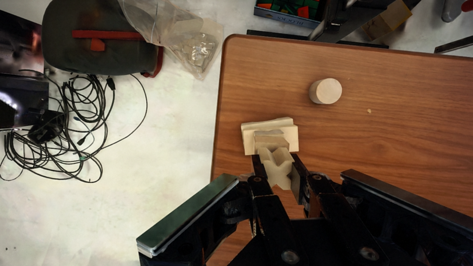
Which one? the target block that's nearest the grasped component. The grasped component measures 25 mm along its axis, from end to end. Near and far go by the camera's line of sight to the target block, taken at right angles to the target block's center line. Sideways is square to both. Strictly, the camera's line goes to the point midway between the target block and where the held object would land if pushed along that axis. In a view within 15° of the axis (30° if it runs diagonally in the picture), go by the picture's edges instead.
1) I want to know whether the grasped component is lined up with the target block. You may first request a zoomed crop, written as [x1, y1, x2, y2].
[220, 90, 320, 190]
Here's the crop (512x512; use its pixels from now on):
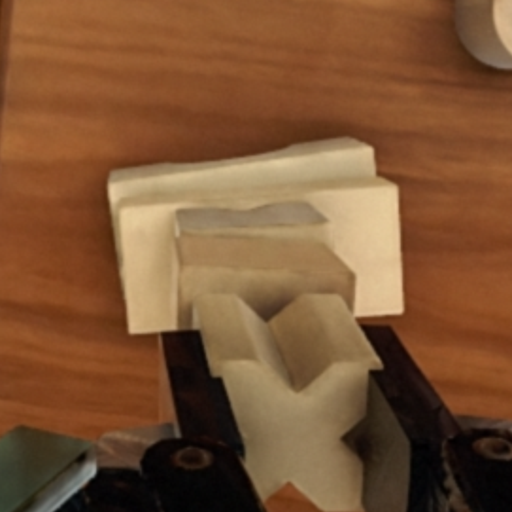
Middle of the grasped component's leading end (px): (263, 361)
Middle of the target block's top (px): (263, 354)
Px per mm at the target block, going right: 6.1
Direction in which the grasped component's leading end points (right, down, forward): [-0.01, -0.30, 0.95]
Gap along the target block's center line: 4 mm
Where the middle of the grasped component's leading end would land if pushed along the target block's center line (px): (260, 355)
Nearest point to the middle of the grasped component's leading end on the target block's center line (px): (266, 361)
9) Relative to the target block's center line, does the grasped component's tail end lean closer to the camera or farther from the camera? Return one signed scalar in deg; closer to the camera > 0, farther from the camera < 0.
-10
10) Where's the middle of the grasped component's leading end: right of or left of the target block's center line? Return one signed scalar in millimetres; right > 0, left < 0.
0
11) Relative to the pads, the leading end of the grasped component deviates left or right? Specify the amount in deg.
0 degrees
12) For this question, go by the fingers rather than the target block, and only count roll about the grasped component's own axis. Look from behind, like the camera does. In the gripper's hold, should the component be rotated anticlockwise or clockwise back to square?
It should be rotated anticlockwise by 2 degrees.
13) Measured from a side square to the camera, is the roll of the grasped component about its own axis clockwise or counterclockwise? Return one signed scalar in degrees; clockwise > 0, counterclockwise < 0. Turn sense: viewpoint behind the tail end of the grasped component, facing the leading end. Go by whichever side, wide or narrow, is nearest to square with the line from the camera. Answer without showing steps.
+23
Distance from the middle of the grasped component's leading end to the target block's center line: 1 mm
